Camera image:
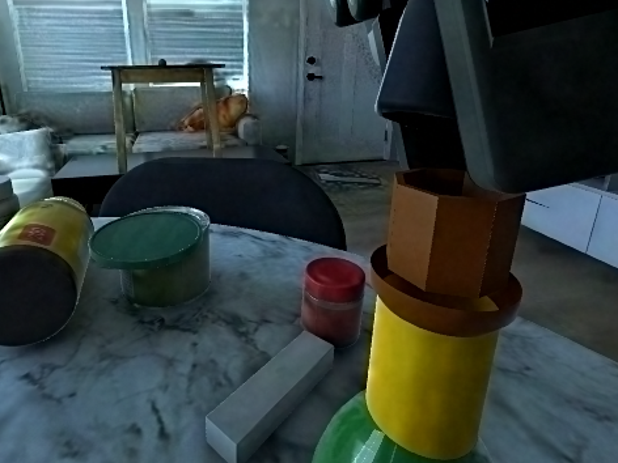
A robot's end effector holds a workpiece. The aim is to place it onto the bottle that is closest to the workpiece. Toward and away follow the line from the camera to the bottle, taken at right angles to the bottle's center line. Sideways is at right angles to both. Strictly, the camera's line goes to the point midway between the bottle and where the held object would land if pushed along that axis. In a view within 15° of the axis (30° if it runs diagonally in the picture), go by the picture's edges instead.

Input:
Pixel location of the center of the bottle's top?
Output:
(454, 182)
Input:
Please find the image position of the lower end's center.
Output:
(443, 127)
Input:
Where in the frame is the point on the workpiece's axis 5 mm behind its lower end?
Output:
(451, 100)
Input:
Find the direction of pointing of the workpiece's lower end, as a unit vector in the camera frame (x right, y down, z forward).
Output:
[-0.25, 0.96, 0.11]
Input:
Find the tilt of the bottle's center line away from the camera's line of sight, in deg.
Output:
75°
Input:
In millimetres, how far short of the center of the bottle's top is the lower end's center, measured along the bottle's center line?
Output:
10.3 mm
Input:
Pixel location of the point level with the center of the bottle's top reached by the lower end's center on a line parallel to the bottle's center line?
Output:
(435, 180)
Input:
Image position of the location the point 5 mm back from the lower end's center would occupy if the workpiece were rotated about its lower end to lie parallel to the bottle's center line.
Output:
(447, 99)
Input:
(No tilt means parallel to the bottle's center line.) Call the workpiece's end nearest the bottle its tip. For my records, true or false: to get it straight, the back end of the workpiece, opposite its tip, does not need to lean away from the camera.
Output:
True
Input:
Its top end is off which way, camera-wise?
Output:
Away from the camera.
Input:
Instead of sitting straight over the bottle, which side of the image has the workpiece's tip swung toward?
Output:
Left
